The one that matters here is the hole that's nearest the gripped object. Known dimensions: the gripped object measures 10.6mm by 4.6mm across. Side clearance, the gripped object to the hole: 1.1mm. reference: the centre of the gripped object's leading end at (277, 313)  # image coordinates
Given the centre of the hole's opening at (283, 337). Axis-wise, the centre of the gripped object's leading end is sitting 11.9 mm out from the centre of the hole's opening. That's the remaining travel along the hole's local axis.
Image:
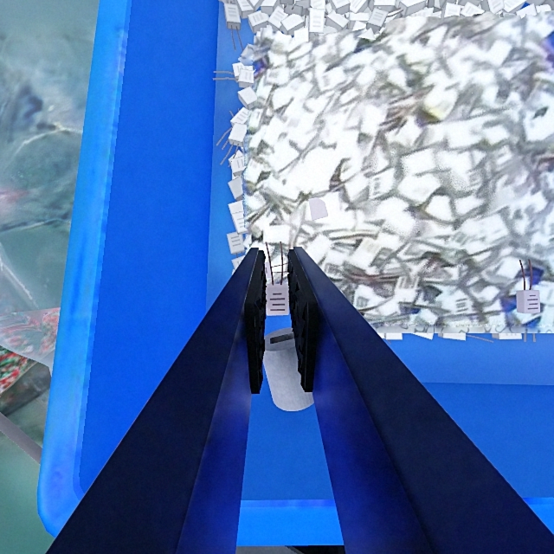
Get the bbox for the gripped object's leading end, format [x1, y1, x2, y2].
[266, 310, 289, 316]

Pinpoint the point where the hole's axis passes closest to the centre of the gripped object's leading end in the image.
(277, 314)

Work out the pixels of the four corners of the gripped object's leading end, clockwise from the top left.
(266, 311), (288, 310), (289, 315), (266, 316)

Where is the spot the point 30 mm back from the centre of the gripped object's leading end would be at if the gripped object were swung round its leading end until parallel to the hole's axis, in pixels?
(262, 251)

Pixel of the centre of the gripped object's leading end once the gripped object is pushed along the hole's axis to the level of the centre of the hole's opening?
(283, 336)

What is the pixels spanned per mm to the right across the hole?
2.1

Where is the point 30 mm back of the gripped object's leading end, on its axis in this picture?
(276, 251)

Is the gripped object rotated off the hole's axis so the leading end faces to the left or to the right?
left

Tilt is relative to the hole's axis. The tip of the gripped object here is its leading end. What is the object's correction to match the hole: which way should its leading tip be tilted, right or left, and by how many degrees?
Right, 11 degrees

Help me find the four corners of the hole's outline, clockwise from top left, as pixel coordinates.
(270, 338), (295, 332), (297, 337), (270, 344)

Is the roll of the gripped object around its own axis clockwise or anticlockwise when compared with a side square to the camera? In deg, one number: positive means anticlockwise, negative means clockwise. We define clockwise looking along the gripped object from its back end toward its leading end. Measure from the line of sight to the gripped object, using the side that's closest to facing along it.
1

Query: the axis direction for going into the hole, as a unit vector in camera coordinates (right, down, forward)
[0.23, 0.97, 0.13]

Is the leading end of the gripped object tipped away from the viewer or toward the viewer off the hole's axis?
away

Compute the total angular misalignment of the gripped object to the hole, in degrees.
18°
